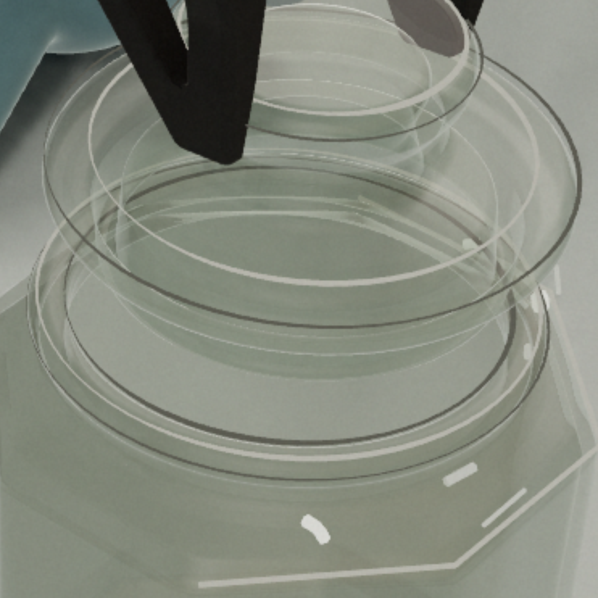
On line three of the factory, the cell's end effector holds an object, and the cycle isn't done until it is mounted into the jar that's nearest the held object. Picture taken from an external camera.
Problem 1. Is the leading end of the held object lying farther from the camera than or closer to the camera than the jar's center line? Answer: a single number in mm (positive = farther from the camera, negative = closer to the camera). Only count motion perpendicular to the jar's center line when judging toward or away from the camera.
8.1
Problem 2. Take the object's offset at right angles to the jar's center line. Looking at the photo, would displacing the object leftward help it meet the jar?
Yes
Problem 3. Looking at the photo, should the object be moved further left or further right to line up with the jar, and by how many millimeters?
Further left, 2.5 mm
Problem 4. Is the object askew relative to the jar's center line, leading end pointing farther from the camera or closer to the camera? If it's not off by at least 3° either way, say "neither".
neither
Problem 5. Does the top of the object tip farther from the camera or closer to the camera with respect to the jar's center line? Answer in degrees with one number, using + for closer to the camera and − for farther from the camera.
1.2
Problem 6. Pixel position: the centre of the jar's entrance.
[287, 296]
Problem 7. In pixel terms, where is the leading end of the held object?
[305, 251]
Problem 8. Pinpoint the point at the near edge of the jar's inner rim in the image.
[274, 441]
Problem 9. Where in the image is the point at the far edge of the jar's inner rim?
[299, 166]
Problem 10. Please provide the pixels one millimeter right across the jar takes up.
5.5
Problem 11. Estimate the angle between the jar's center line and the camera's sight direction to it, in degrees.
52.5°
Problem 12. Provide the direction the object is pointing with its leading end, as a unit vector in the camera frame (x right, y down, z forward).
[-0.09, 0.76, 0.64]
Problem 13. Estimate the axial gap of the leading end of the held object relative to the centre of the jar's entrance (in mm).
4.6 mm
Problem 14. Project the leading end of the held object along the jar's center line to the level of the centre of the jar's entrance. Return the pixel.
[303, 270]
